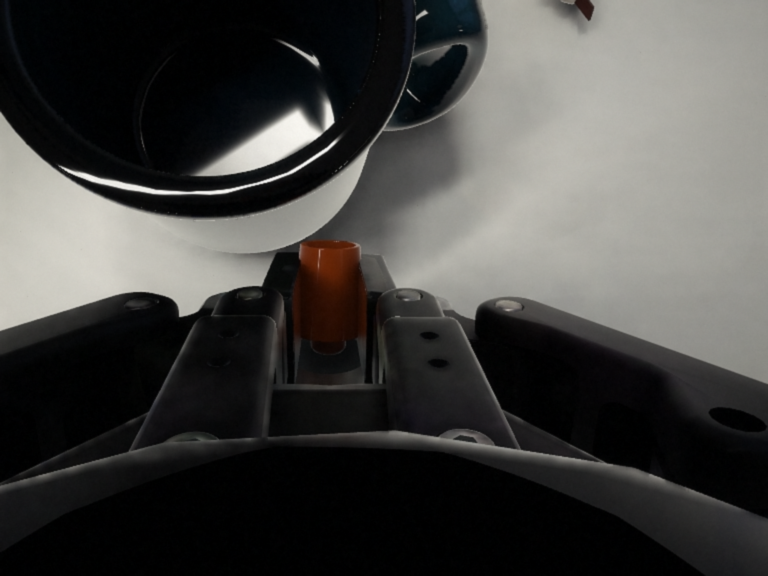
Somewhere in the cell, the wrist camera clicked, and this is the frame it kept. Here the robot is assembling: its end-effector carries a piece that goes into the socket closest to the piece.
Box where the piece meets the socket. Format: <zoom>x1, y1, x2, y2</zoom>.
<zoom>200, 230, 410, 440</zoom>
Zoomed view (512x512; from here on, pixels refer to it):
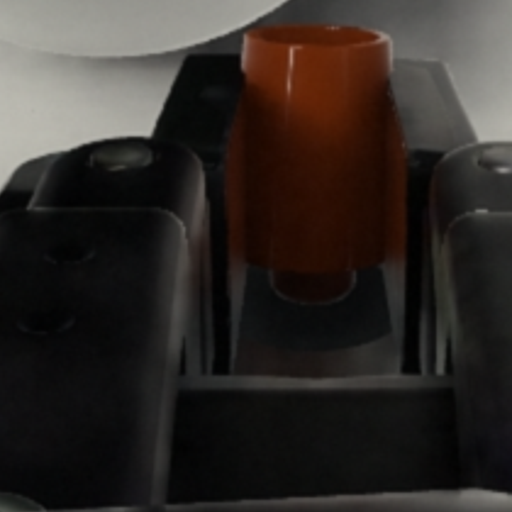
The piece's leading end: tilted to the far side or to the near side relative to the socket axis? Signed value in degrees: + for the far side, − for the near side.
-10
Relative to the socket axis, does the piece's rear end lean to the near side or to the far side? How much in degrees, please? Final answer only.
Far side, 10°
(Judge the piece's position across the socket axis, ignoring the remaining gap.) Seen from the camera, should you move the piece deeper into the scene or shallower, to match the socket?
Deeper
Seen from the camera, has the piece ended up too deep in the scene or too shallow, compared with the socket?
Too shallow
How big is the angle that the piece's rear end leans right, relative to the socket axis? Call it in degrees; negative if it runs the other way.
-1
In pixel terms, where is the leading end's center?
[312, 293]
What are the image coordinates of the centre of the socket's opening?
[312, 299]
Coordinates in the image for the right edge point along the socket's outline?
[409, 301]
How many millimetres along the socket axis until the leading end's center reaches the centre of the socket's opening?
2 mm
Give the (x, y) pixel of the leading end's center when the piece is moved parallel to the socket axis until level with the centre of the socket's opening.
[311, 306]
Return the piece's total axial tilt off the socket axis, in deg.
10°
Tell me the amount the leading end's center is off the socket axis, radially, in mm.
2 mm
